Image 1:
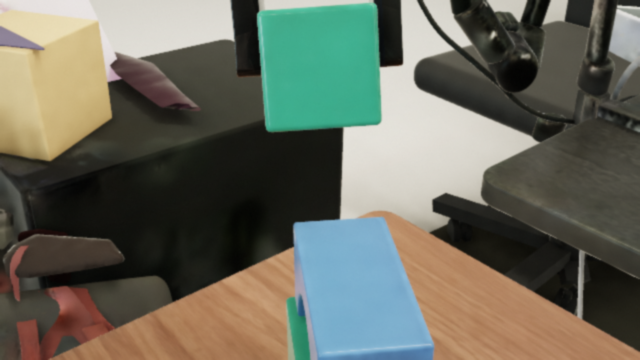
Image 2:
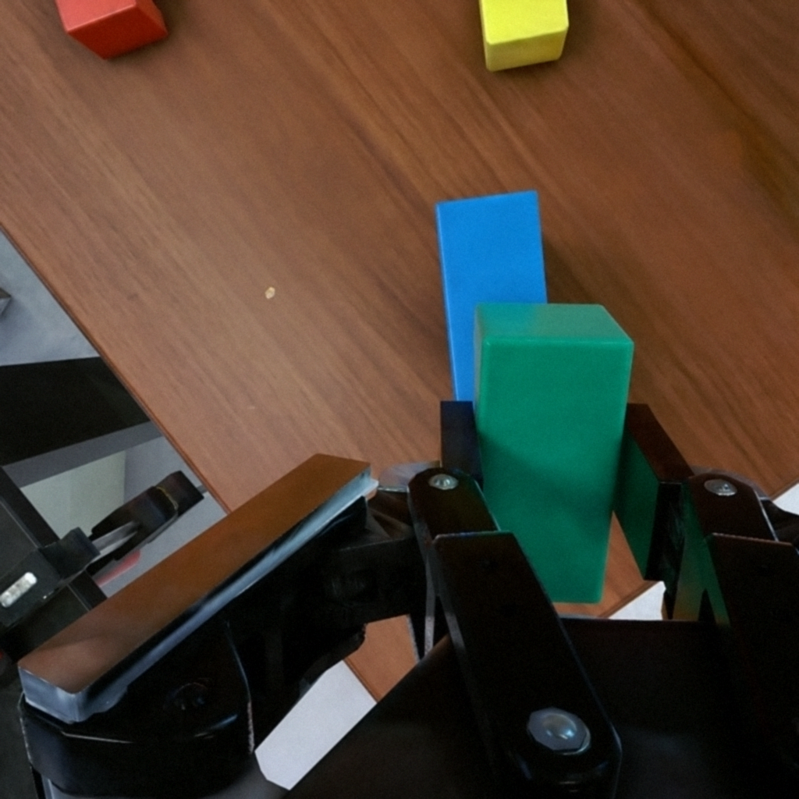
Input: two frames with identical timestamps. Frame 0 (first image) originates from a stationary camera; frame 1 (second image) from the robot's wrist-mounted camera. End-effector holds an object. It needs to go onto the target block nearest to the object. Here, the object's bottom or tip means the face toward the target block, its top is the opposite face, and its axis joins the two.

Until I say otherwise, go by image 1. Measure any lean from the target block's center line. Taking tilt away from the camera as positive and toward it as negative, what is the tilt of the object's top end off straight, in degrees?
+15°

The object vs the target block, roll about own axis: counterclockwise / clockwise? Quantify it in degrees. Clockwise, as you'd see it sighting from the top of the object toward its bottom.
8° clockwise

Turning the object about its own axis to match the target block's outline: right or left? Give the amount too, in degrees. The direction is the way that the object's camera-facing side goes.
8° right

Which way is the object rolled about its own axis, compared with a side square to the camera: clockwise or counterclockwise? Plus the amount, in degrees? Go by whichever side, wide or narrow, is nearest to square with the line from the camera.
1° clockwise

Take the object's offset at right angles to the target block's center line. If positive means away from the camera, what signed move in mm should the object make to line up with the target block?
-29.3 mm

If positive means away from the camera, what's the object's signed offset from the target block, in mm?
+29.3 mm
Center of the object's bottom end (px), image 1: (325, 112)
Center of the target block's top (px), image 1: (355, 275)
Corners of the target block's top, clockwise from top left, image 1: (292, 220), (385, 214), (437, 346), (316, 356)
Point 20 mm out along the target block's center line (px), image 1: (357, 213)
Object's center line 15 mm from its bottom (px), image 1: (321, 59)
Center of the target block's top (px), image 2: (495, 303)
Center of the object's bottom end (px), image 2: (529, 424)
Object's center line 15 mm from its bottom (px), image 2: (538, 451)
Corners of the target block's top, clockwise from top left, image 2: (433, 201), (538, 188), (557, 405), (454, 414)
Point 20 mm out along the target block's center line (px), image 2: (497, 301)
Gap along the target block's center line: 35.7 mm
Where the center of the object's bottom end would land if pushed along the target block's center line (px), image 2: (522, 408)
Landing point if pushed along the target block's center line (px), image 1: (324, 218)

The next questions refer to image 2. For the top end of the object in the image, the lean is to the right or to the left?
right

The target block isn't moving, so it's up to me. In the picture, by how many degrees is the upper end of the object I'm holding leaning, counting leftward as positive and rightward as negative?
-4°
